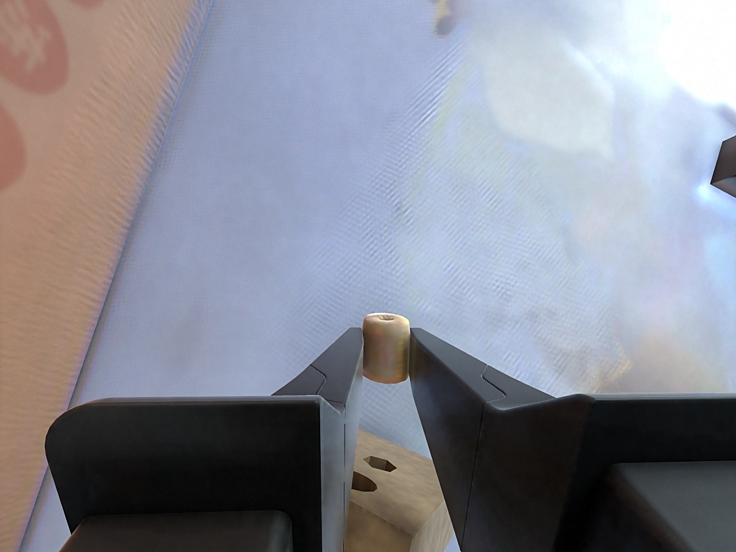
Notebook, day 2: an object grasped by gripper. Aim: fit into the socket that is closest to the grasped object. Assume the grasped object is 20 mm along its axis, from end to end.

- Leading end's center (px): (383, 373)
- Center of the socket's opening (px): (350, 478)
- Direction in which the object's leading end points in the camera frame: [-0.03, 0.97, 0.26]
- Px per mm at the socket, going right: 3.2
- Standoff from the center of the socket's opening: 33.1 mm
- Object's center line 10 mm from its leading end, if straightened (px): (391, 343)
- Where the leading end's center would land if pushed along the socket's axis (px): (358, 480)
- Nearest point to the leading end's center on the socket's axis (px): (376, 372)
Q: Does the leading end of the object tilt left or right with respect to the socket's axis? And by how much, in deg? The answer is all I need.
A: 10° right
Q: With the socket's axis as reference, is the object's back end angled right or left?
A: Left
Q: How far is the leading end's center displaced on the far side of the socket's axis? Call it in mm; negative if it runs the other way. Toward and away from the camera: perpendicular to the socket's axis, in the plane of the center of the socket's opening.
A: 0.6
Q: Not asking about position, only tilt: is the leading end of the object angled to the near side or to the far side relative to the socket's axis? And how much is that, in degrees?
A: 26° to the far side
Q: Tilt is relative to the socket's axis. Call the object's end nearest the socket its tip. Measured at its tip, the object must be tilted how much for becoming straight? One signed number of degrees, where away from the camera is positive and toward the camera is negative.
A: -26°
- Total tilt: 28°
